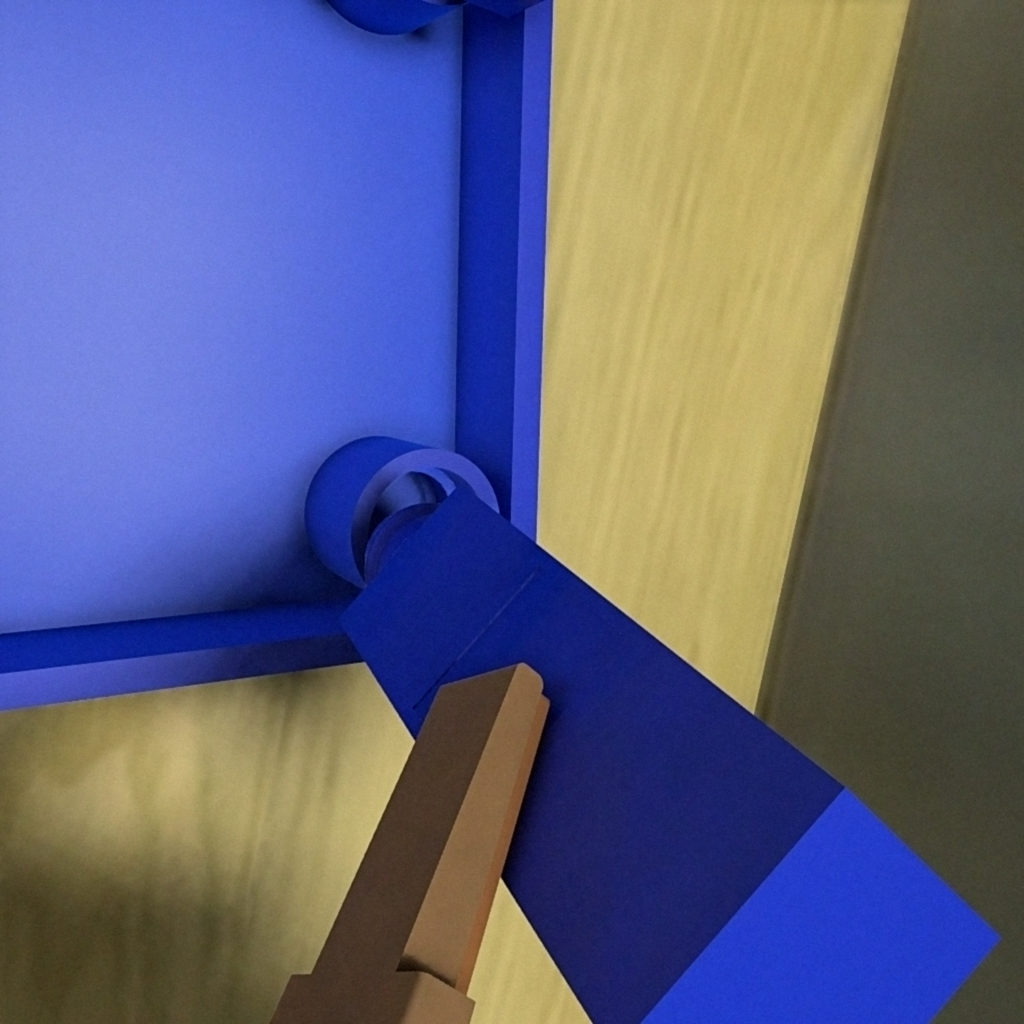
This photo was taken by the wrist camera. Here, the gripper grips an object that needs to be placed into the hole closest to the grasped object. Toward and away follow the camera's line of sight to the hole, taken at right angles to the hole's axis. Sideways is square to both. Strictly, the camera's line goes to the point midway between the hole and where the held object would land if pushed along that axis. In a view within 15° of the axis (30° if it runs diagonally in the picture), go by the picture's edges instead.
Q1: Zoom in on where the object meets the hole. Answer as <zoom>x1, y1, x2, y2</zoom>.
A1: <zoom>180, 340, 760, 920</zoom>
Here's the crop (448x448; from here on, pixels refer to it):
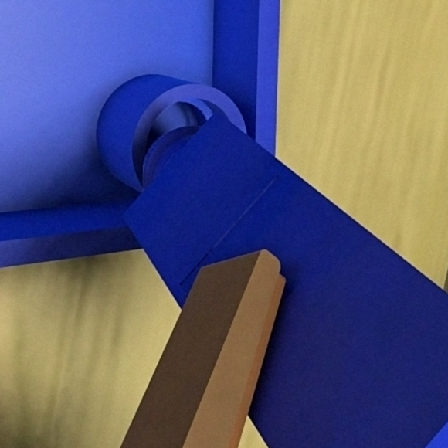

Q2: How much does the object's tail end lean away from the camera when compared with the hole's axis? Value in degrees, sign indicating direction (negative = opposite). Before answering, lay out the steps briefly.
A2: Leading end at [183, 166]
50 mm back along its center line: [260, 249]
If it were straight, that would be at [293, 214]
The difference has a component of 15.2 px nearer to the camera
At about 4.28 px/mm, that's 15.2 / 4.28 = 3.6 mm
Its tail end leans asin(3.6 / 50) = 4° that way, so its leading end points further from the camera
Answer: -4

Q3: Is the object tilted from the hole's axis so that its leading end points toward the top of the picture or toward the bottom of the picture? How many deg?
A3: Up, 10°

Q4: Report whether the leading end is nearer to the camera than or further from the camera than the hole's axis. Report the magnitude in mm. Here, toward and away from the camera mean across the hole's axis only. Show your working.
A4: Leading end at [183, 166], hole at [191, 147]
Gap along the axis ≈ 4.0 mm
Pushed straight in, it lands at [176, 163]
Its miss has a component of 8.1 px nearer to the camera
Scale that way ≈ 3.6 px/mm
Offset = 8.1 / 3.6 = 2.2 mm
Answer: Nearer, 2.2 mm

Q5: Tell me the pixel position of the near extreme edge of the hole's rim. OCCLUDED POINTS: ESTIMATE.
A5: [149, 129]

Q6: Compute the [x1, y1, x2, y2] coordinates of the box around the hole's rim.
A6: [145, 97, 235, 195]

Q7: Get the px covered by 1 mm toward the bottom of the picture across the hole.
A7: 4.0

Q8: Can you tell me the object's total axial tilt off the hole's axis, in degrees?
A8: 11°
